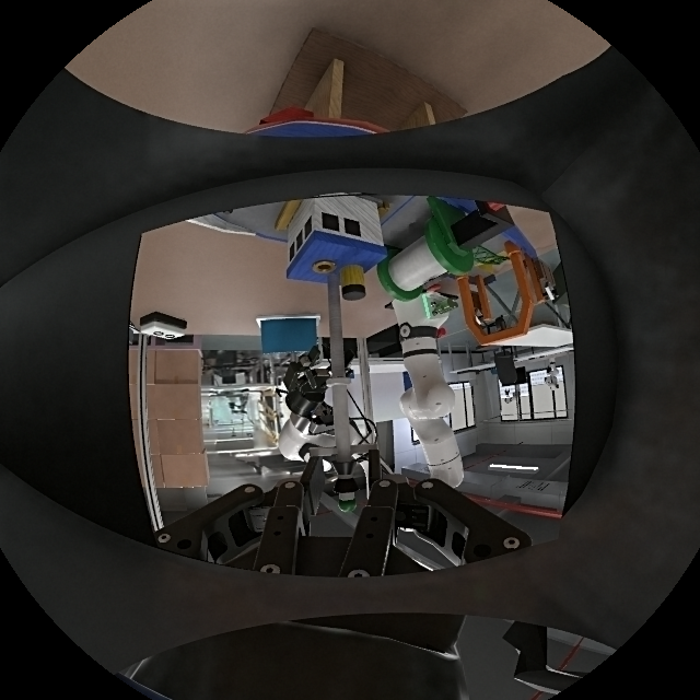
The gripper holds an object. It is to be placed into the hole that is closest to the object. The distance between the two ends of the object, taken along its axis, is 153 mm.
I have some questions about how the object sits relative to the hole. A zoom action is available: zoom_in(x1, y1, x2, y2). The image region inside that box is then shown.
zoom_in(290, 220, 400, 330)
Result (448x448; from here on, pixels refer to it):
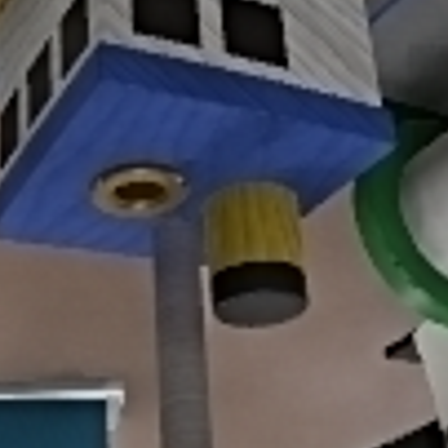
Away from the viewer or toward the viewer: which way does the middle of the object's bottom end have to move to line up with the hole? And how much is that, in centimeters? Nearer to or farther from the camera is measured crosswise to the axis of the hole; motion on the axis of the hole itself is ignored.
Toward, 0.03 cm
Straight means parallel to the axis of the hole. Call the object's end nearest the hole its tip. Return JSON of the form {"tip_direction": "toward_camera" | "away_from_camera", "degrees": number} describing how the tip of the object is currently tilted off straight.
{"tip_direction": "away_from_camera", "degrees": 5.0}
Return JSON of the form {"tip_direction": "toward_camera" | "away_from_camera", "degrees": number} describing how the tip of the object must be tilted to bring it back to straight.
{"tip_direction": "toward_camera", "degrees": 5.0}
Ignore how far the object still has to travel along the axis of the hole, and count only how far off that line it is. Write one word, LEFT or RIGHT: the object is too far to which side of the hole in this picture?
RIGHT
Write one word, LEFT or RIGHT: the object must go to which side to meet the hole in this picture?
LEFT
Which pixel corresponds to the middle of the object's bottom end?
(174, 221)
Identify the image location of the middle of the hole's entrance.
(139, 195)
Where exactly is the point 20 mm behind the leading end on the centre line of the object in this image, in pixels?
(180, 327)
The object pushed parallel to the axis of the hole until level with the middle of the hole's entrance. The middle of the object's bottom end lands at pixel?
(172, 194)
